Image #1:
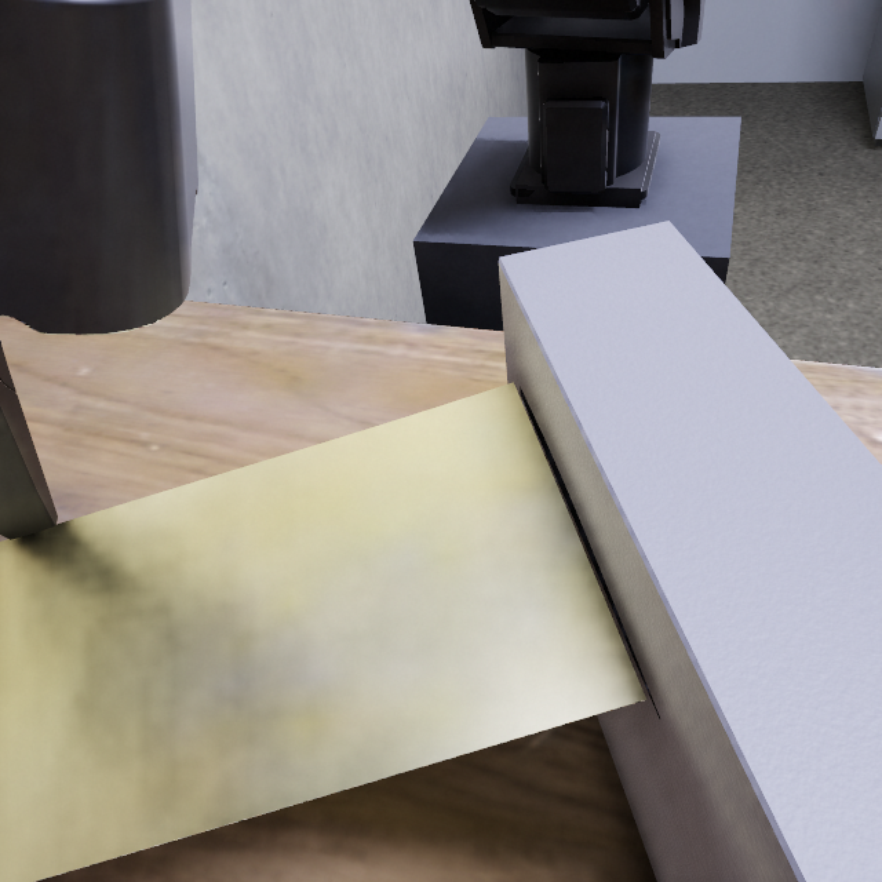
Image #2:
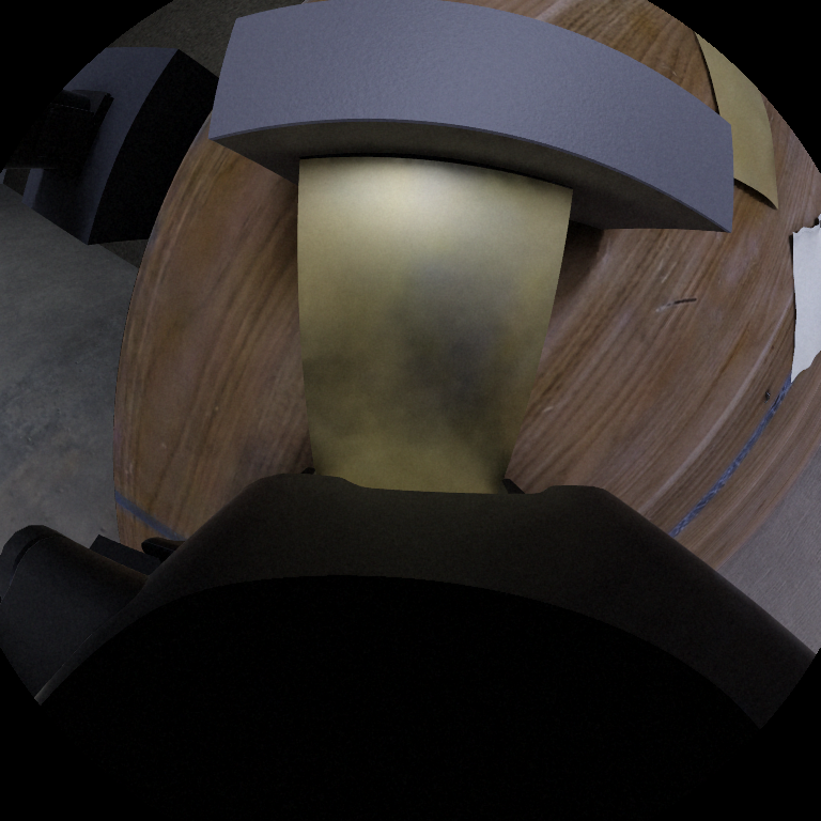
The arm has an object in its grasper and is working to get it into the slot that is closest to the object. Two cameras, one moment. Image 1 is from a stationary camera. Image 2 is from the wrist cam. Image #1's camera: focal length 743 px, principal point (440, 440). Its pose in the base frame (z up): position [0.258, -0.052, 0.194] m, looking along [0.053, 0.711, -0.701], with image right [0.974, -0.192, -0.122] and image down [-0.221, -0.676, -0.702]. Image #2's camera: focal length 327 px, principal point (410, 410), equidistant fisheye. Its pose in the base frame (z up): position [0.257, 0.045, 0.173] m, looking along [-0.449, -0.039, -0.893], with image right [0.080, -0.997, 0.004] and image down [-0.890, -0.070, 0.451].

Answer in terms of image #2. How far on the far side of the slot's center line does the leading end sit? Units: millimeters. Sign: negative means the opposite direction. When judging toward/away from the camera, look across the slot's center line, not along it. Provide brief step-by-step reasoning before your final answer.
Image #2: leading end at (441, 161), slot at (441, 159)
Image #1: leading end at (567, 509), slot at (576, 517)
Let g be the gap along the axis, d the offset away from image #2's camera, and s the offset to the right in image #2
s ≈ 0.1 mm
In image #2 it looks 0.7 mm out along the axis: 0.95 g + 0.3 d = 0.7
In image #1 it looks -2.0 mm across the axis (down is positive): 0.66 d + 0.75 s = -2.0
Solving: g = 1.7 mm, d = -3.1 mm
Final answer: -3.1
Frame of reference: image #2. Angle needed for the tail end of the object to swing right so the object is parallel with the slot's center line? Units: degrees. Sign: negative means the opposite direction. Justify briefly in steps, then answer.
Leading end at (441, 161)
50 mm back along its center line: (426, 323)
If it were straight, that would be at (426, 327)
The difference has a component of 0.6 px left
At about 3.3 px/mm, that's 0.6 / 3.3 = 0.2 mm
Its tail end leans asin(0.2 / 50) = 0° that way
Final answer: 0
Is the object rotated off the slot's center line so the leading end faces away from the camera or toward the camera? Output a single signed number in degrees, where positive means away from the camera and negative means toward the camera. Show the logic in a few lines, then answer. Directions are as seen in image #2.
If it were straight, the object would be seen about 73° from end-on
It's seen about 78° from end-on
Its tail end leans 78 - 73 = 5° away from the camera, so its leading end points toward the camera
Final answer: -5
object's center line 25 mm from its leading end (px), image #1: (446, 546)
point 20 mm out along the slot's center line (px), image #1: (479, 540)
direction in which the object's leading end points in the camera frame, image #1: [0.96, -0.29, -0.02]
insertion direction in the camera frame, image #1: [0.97, -0.22, 0.05]
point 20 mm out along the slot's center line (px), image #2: (436, 221)
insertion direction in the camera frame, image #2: [0.08, -0.89, -0.45]
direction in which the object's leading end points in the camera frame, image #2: [0.08, -0.84, -0.54]
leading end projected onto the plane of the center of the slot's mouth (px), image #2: (442, 156)
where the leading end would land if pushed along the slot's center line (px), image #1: (576, 507)
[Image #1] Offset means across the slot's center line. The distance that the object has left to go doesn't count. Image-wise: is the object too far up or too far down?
Too far up
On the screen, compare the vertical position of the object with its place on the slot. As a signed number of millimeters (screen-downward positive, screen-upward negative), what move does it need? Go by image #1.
+2.0 mm
